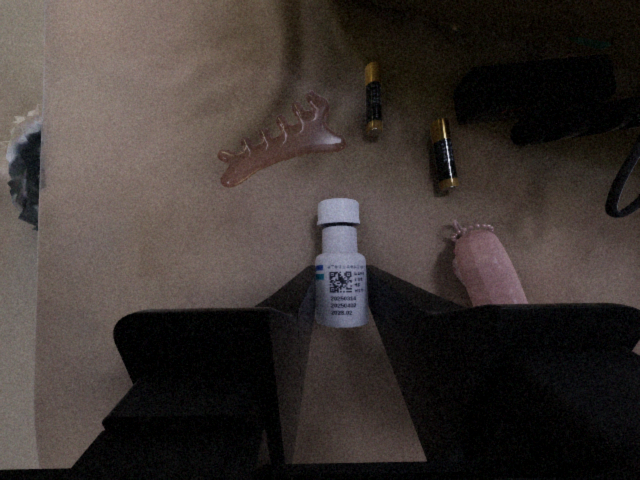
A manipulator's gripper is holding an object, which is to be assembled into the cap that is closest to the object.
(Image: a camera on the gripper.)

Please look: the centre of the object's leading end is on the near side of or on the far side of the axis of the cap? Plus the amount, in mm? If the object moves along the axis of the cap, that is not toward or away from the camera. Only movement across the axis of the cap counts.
Hard to tell from this view: probably between 9.0 mm to the near side and 10.0 mm to the far side. I'd look again from closer, or from another side.
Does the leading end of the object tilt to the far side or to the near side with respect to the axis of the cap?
Far side
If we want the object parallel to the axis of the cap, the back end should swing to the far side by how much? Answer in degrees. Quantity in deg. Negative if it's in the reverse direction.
9
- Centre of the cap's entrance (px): x=338, y=225
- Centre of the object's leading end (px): x=339, y=230
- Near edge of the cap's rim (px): x=338, y=222
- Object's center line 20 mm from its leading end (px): x=340, y=266
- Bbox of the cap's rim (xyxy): [320, 222, 356, 227]
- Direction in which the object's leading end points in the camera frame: [-0.01, -0.98, 0.22]
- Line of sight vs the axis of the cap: 82°
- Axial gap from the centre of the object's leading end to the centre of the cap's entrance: 3.6 mm
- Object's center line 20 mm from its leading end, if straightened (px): x=339, y=266
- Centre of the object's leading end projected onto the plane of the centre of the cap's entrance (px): x=339, y=224
